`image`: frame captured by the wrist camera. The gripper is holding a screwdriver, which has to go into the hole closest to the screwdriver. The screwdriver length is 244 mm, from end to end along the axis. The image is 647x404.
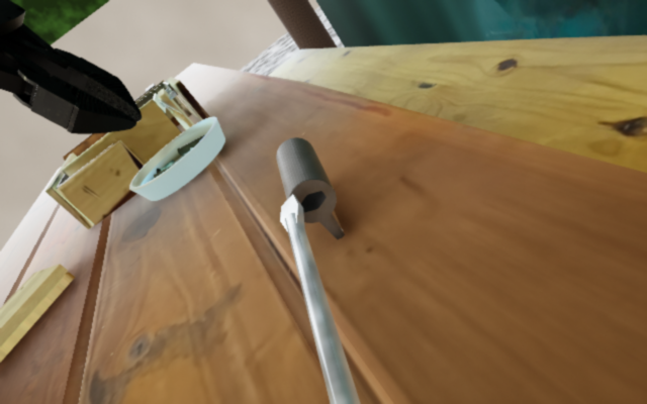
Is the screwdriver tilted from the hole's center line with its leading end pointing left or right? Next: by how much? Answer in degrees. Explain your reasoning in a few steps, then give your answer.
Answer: Leading end at (288, 201)
50 mm back along its center line: (307, 271)
If it were straight, that would be at (306, 271)
The difference has a component of 1.4 px right
At about 3.34 px/mm, that's 1.4 / 3.34 = 0.4 mm
Its tail end leans asin(0.4 / 50) = 0° that way
Answer: 0 degrees
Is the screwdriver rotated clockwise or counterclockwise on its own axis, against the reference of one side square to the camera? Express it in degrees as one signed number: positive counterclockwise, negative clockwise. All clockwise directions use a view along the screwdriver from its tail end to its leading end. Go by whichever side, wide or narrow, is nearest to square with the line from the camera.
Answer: 33
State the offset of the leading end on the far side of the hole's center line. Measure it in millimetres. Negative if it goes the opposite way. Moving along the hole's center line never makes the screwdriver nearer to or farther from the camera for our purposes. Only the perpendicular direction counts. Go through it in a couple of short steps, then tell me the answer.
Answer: Leading end at (288, 201), hole at (312, 201)
Gap along the axis ≈ 1.7 mm
Pushed straight in, it lands at (287, 199)
Its miss has a component of 10.0 px closer to the camera
Scale that way ≈ 2.24 px/mm
Offset = 10.0 / 2.24 = 4.5 mm
Answer: -4.5
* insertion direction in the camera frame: [-0.18, -0.42, 0.89]
